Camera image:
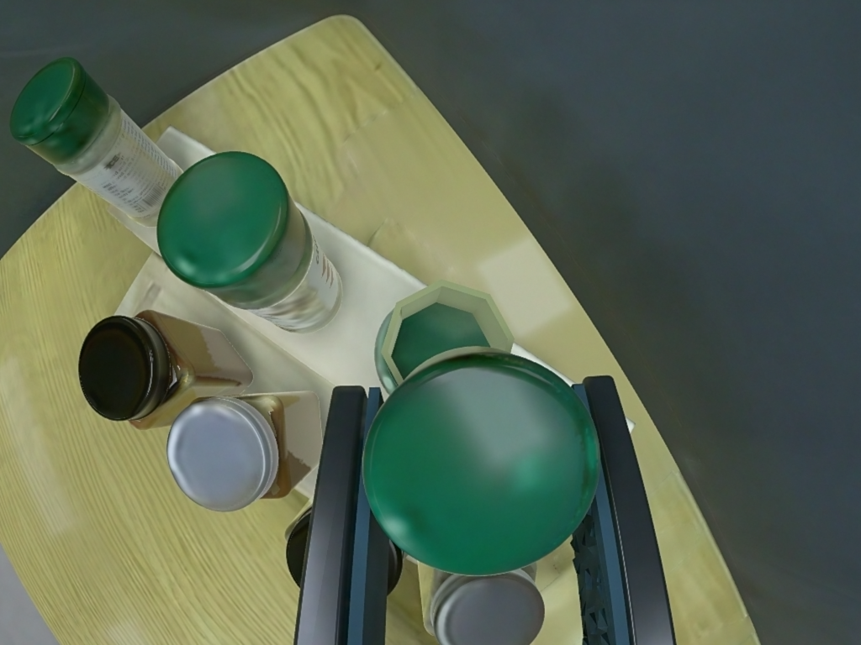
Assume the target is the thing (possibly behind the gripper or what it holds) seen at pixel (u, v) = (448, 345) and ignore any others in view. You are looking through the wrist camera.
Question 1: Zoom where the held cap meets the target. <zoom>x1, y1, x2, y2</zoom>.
<zoom>230, 185, 690, 645</zoom>
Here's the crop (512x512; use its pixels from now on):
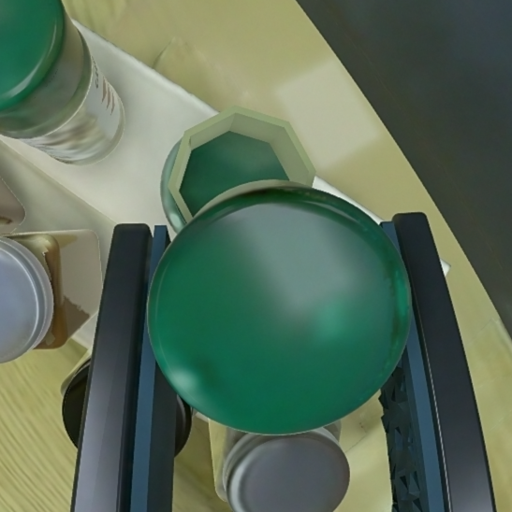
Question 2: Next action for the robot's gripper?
Swing the held cap's back end 5 degrees to the right and 8 degrees toward the top of the picture, pivoting on its leading end. Shift the held cap 4.0 mm to the left and 18.2 mm toward the top of the picture. Then slide it straight on.
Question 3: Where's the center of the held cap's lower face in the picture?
(272, 279)
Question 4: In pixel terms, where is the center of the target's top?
(243, 178)
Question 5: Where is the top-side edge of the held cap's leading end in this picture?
(272, 179)
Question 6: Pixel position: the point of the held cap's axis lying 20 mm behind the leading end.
(281, 317)
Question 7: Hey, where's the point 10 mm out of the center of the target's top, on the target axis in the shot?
(248, 173)
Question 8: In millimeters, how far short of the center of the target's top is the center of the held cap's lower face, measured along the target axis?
Unclear when looking along the axis: about 8 to 19 mm. A look from the side would help.
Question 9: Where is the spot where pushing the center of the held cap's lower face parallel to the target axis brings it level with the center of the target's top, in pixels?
(264, 273)
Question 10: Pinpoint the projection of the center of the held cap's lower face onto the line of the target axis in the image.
(248, 173)
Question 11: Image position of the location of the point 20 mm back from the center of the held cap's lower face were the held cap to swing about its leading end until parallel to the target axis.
(295, 296)
